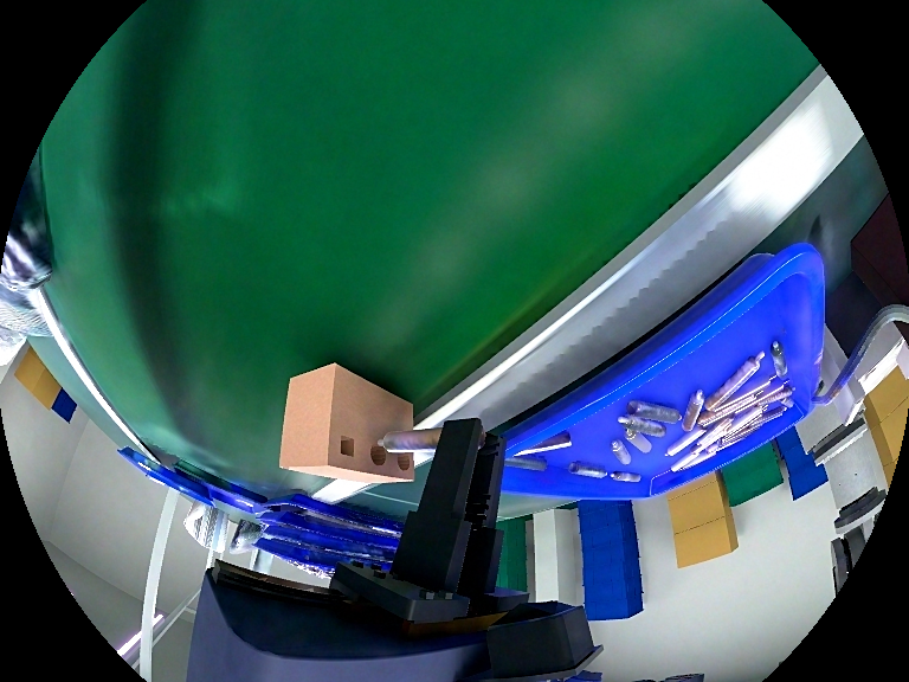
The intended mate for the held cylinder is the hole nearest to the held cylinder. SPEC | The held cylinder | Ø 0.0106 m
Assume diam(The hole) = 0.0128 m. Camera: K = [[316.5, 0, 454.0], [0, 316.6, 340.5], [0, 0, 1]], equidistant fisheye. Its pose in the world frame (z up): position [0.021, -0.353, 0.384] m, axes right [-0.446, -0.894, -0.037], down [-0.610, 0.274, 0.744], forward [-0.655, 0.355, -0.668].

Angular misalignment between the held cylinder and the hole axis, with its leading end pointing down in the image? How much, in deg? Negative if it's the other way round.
-4

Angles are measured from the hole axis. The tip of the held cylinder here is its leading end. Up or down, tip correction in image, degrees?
Down 4°

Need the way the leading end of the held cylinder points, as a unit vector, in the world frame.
[-0.20, 0.96, -0.17]

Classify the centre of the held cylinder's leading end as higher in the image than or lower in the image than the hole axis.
Higher

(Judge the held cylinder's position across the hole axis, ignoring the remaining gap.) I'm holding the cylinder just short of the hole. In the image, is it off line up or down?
up

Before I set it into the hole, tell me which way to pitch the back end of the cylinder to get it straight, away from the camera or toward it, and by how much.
Away from the camera by 15°

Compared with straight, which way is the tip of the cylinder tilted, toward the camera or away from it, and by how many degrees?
Away from the camera, 15°

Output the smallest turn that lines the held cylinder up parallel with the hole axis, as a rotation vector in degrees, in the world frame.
[10, 0, -11]

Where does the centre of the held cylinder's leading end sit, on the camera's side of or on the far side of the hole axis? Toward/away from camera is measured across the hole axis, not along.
Far side

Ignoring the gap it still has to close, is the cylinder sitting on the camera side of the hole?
No

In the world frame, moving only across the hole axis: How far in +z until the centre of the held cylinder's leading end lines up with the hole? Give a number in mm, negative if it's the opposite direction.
6.4

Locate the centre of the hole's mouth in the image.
x=378, y=454

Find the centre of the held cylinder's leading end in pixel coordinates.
x=379, y=442

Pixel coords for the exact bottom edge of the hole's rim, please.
x=380, y=466

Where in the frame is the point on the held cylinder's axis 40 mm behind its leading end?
x=433, y=439

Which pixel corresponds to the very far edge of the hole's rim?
x=385, y=453

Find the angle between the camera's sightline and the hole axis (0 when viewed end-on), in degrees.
51°

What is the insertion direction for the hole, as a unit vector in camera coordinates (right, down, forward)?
[-0.89, 0.27, 0.35]

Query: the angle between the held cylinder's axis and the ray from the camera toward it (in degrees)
37°

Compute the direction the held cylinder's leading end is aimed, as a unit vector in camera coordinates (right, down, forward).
[-0.77, 0.25, 0.59]

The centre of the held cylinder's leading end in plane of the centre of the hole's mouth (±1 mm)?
Yes

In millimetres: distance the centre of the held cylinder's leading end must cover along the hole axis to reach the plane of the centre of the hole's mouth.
0.5 mm

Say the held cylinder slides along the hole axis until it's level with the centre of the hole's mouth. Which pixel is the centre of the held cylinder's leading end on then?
x=378, y=442

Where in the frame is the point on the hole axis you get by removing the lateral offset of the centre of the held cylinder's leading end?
x=379, y=454

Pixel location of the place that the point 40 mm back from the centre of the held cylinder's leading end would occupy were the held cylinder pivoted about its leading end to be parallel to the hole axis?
x=445, y=432

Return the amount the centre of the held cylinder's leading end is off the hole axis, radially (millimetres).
6.5 mm
